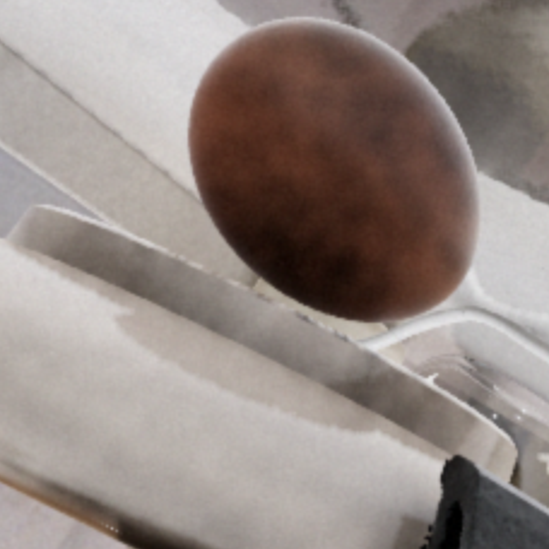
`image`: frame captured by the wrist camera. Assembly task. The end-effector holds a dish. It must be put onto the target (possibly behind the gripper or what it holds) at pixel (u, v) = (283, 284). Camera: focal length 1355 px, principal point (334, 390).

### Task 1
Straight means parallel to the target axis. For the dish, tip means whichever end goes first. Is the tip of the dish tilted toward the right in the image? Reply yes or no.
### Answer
no

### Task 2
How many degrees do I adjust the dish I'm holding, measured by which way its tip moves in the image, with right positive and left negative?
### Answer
6°

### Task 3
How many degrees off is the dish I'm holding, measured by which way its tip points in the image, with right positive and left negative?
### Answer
-6°

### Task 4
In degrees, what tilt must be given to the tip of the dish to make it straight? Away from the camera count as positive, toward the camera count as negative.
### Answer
-3°

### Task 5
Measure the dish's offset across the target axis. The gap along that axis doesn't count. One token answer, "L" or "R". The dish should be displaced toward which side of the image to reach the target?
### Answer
L
